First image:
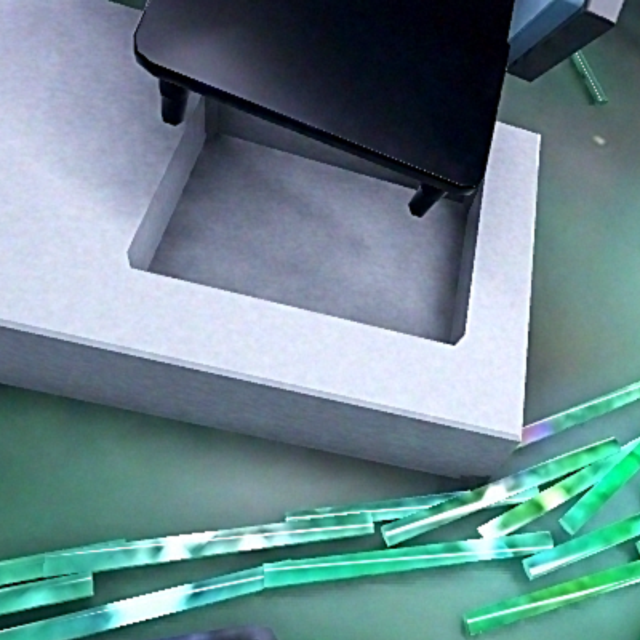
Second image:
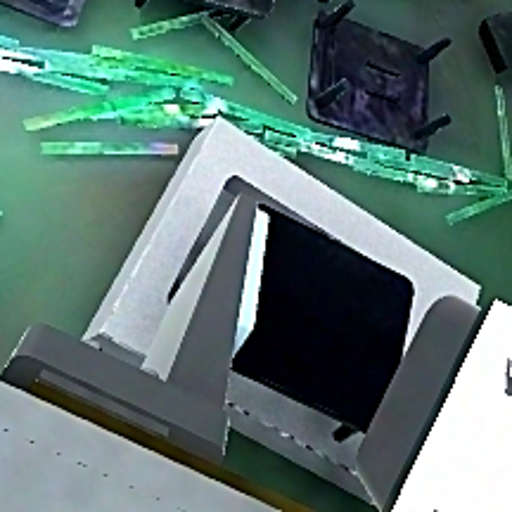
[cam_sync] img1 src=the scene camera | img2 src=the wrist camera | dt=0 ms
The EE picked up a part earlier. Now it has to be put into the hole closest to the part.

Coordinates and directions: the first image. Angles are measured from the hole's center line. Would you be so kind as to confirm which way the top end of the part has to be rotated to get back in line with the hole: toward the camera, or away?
Away
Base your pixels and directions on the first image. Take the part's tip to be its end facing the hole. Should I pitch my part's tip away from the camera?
No.
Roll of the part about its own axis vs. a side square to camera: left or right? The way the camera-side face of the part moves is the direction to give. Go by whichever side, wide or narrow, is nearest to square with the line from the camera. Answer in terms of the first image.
right
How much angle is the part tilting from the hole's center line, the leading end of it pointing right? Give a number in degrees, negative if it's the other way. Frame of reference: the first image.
-7
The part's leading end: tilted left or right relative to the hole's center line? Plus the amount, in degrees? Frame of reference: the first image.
left, 7°
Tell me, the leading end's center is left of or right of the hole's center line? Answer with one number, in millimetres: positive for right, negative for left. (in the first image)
-3
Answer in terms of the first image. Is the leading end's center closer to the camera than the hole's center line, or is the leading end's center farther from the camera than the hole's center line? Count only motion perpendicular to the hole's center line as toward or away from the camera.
farther
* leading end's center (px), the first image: (326, 87)
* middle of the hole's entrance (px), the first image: (328, 206)
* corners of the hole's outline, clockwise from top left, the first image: (208, 80), (486, 162), (464, 349), (119, 265)
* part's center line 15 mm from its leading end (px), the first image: (351, 20)
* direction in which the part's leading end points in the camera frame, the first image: [-0.40, 0.27, 0.88]
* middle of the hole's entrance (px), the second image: (277, 281)
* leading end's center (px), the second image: (284, 344)
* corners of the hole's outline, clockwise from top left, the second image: (231, 170), (374, 261), (325, 399), (162, 305)
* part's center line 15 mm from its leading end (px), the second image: (311, 315)
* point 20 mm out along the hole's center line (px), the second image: (316, 263)
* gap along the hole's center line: 8 mm
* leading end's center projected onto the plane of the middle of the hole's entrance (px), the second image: (268, 349)
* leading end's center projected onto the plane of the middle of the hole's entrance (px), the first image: (320, 128)
